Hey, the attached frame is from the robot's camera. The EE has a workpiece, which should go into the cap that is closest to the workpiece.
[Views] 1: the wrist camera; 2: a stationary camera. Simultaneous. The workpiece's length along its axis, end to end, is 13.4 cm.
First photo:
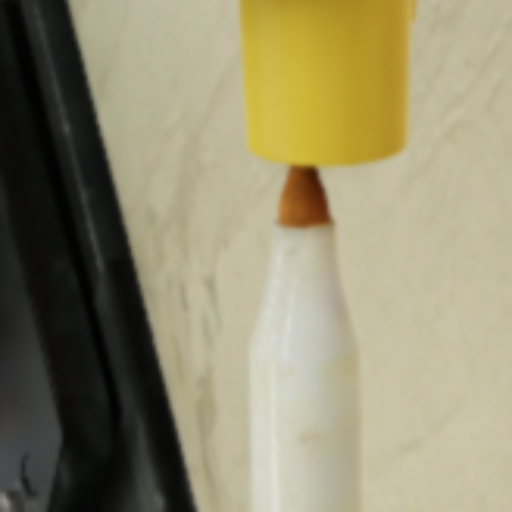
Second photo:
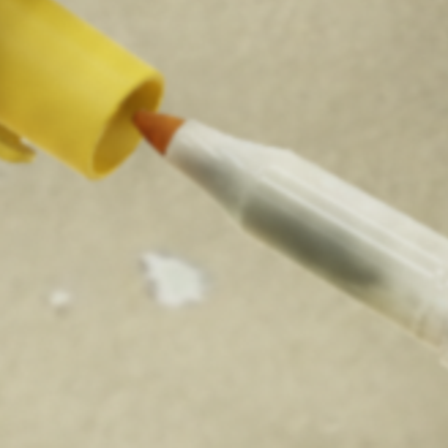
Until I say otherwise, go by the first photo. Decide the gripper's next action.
Tilt the workpiece's tail end 3 deg away from the camera, pivoting on its leading end. Shift the workpiece 2 mm right. Then push it straight in.
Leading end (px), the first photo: (303, 154)
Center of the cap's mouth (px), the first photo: (327, 144)
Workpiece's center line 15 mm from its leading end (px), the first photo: (306, 368)
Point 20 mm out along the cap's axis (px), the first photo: (333, 419)
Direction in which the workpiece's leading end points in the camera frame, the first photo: [-0.01, -0.90, -0.43]
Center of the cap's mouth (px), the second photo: (126, 127)
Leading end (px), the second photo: (134, 115)
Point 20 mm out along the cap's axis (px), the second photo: (317, 254)
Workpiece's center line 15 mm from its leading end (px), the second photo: (283, 201)
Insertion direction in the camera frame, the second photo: [-0.79, -0.53, 0.31]
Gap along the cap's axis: 0 mm
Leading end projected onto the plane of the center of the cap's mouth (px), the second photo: (130, 112)
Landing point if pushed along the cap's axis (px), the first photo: (303, 148)

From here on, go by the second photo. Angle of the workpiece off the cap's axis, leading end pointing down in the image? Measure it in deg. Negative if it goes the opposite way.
3

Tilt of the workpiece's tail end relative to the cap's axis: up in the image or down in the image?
Up

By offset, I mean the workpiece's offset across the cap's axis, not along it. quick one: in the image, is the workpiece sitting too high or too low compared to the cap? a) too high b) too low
a

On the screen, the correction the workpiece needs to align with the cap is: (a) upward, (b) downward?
(b) downward
